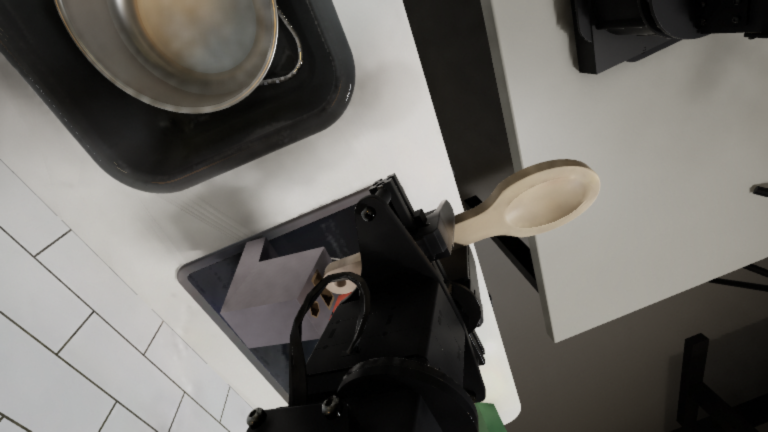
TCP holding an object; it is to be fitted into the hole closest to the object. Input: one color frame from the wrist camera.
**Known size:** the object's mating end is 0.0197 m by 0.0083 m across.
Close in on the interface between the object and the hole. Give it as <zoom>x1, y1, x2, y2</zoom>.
<zoom>300, 250, 400, 350</zoom>
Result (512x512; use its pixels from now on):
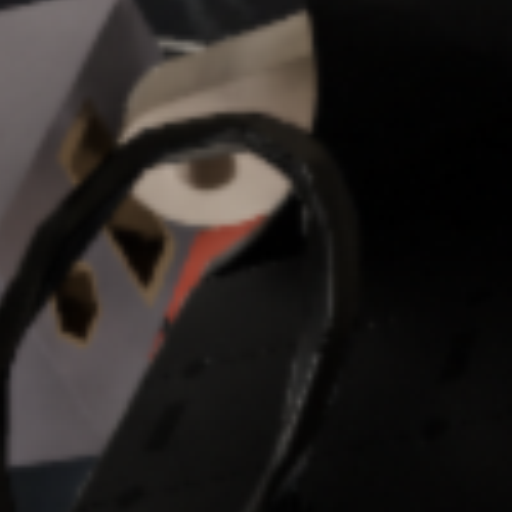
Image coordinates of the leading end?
(135, 169)
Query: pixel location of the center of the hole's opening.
(119, 202)
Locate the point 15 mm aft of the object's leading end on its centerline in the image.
(245, 126)
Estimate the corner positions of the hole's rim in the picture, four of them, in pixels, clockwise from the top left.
(93, 112), (168, 238), (146, 292), (67, 163)
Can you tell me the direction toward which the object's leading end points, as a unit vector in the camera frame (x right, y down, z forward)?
[-0.88, 0.38, 0.28]
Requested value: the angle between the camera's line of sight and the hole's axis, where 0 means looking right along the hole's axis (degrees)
59°
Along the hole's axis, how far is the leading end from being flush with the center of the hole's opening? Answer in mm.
3.0 mm
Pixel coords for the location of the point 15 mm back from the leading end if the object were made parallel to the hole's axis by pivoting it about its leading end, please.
(249, 146)
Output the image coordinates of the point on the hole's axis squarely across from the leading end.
(142, 198)
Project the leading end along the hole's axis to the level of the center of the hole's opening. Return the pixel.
(113, 173)
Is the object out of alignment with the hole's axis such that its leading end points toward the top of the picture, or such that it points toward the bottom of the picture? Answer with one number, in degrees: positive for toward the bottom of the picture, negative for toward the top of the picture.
9
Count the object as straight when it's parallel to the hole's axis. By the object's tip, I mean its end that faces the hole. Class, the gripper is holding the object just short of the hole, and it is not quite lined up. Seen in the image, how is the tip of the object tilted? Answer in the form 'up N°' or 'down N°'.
down 9°
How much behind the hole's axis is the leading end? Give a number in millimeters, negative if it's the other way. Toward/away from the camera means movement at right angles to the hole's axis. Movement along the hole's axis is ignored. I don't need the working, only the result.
-0.4
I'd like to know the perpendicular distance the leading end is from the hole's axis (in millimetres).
3.4 mm
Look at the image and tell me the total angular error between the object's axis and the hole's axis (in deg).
9°
